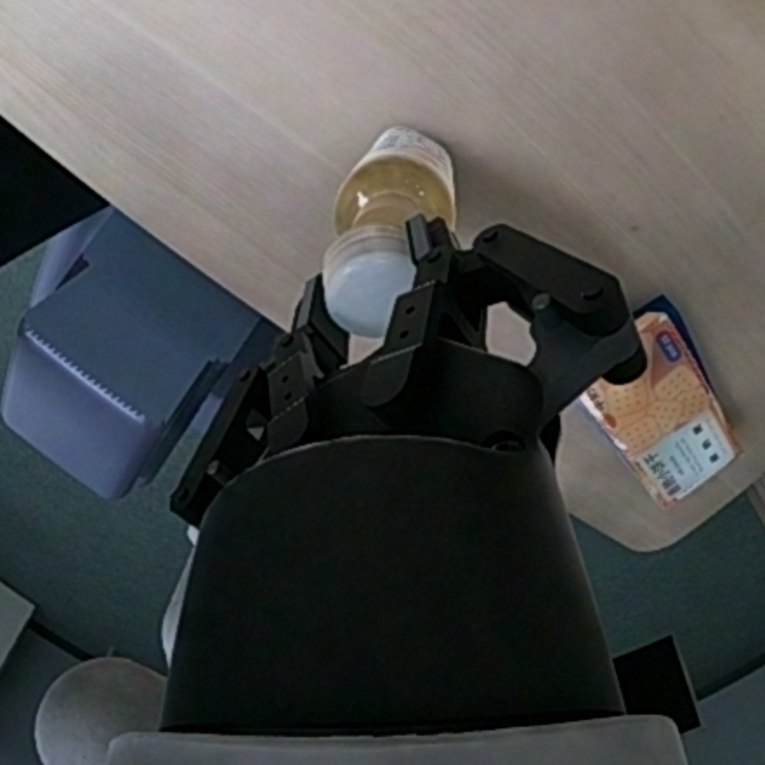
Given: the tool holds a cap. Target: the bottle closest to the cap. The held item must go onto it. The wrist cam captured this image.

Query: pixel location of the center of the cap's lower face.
(374, 267)
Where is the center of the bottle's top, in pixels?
(387, 245)
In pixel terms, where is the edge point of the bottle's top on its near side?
(397, 207)
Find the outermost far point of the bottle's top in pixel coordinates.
(377, 281)
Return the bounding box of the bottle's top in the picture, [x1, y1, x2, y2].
[347, 206, 427, 282]
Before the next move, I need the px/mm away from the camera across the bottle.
2.1
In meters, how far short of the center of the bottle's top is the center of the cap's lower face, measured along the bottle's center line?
0.028 m
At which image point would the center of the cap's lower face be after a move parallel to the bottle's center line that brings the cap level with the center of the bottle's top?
(381, 243)
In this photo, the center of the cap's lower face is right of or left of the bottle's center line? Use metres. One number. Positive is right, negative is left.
-0.003
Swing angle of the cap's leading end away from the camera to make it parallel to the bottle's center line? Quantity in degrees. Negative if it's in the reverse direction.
12
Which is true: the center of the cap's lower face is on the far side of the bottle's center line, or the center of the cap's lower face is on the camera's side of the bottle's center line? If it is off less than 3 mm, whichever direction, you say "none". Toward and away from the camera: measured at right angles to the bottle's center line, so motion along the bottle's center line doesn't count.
none
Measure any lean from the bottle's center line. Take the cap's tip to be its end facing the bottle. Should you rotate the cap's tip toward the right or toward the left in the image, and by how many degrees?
Toward the right, 14°
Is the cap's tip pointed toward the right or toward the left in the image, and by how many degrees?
Toward the left, 14°
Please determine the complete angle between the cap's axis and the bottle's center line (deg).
19°
